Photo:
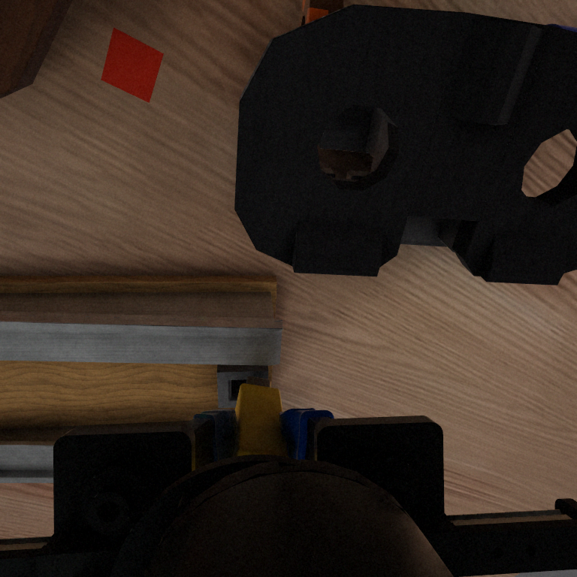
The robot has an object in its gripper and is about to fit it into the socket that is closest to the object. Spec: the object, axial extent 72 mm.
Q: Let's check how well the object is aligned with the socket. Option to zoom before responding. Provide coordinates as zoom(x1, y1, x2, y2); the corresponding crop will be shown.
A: zoom(210, 340, 350, 480)
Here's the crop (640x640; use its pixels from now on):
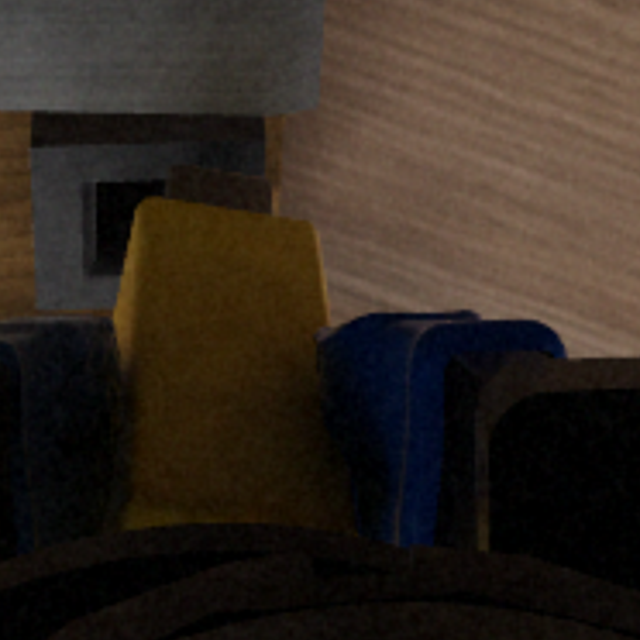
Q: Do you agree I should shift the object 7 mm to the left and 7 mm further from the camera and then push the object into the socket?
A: No. Tilt the object's back end 18° further from the camera, pivoting on its leading end. Twist it 11° anticlockwise, as seen from its back end. Then make that move, and slide it straight in.
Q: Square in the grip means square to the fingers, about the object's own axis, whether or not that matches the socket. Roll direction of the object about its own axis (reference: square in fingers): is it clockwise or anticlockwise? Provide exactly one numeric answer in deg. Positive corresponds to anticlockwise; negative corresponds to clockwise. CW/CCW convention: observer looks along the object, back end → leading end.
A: -12
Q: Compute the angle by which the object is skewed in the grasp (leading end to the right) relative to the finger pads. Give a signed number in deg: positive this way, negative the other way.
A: -1
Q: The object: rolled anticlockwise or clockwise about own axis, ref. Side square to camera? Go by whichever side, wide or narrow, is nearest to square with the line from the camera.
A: Clockwise
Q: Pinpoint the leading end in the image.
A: (210, 206)
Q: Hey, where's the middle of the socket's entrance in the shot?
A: (148, 228)
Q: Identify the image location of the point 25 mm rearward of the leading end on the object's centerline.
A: (213, 316)
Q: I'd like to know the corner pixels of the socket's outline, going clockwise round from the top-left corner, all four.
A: (85, 185), (211, 181), (209, 269), (87, 274)
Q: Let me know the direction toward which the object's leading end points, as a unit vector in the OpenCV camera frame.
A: [-0.09, -0.23, 0.97]
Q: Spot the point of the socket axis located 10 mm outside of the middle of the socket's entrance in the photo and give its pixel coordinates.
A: (149, 291)
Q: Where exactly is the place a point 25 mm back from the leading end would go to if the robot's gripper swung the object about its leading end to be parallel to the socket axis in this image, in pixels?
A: (219, 376)
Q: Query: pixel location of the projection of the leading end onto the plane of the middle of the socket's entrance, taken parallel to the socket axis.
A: (209, 180)
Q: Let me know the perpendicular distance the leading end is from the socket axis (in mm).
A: 11
